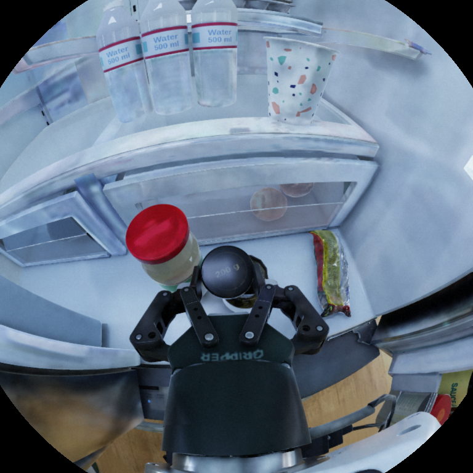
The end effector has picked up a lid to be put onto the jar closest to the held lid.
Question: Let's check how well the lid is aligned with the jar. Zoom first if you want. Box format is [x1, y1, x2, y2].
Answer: [150, 210, 270, 330]
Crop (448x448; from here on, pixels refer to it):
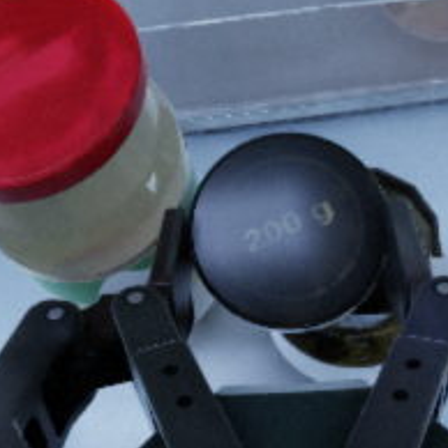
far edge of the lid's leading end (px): (295,142)
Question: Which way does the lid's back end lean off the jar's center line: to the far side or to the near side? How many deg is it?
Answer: near side, 10 degrees
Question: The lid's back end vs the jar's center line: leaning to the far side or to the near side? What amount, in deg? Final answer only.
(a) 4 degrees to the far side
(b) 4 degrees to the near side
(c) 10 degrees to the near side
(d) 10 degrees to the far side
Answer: c
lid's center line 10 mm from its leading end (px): (288,228)
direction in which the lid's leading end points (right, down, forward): [-0.02, 0.37, 0.93]
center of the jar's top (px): (360,238)
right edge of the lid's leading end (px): (388,239)
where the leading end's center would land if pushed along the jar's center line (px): (291,252)
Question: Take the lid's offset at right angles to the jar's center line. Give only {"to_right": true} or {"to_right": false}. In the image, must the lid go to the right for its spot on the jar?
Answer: {"to_right": true}
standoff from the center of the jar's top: 15.1 mm
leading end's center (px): (289,235)
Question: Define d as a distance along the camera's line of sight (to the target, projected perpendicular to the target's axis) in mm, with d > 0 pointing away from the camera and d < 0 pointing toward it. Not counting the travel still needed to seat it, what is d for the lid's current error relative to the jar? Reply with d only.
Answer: -5.7
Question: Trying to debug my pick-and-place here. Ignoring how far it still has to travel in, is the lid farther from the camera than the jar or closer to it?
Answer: Closer
